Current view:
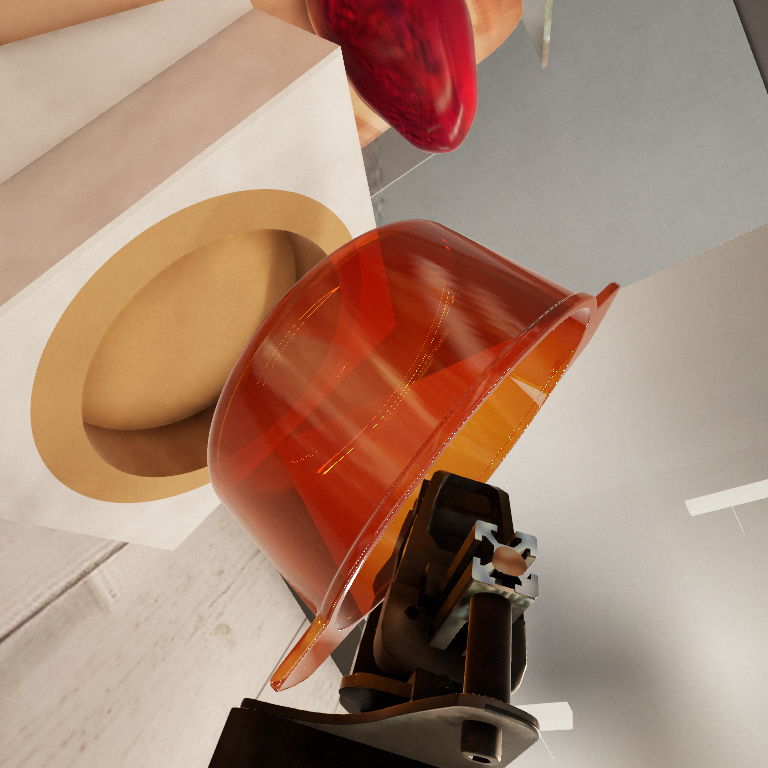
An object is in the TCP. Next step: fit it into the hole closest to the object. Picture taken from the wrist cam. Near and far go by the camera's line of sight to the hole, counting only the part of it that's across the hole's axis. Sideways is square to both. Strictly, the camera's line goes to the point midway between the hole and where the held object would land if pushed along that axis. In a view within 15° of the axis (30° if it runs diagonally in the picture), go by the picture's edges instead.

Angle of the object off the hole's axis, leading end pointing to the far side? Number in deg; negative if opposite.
-0.4
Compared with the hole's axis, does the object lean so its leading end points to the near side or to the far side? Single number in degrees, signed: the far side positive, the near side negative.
-0.4
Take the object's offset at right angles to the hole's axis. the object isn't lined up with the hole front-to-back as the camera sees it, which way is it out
forward, toward the camera
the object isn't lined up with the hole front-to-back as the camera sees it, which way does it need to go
back, away from the camera
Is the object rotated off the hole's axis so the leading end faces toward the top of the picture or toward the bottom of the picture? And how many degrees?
Down, 0.4 degrees
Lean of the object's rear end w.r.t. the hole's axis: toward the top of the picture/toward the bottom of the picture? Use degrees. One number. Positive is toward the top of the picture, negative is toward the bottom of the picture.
0.4
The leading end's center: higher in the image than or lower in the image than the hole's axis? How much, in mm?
Higher, 17.2 mm
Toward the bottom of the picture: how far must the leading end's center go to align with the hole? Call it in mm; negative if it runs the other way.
17.2
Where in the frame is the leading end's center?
[345, 371]
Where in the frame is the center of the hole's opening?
[236, 365]
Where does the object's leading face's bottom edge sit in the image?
[236, 496]
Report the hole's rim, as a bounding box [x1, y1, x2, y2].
[81, 229, 340, 477]
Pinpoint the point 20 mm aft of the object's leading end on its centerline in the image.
[408, 421]
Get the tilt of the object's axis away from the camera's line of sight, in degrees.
63.9 degrees
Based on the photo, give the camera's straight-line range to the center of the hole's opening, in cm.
14.0 cm
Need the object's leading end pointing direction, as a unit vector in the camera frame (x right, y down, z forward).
[-0.73, -0.57, 0.37]
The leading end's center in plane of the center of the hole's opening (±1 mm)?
No
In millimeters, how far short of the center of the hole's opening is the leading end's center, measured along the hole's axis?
33.2 mm
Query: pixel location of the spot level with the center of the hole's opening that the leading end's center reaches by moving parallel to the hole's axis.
[258, 300]
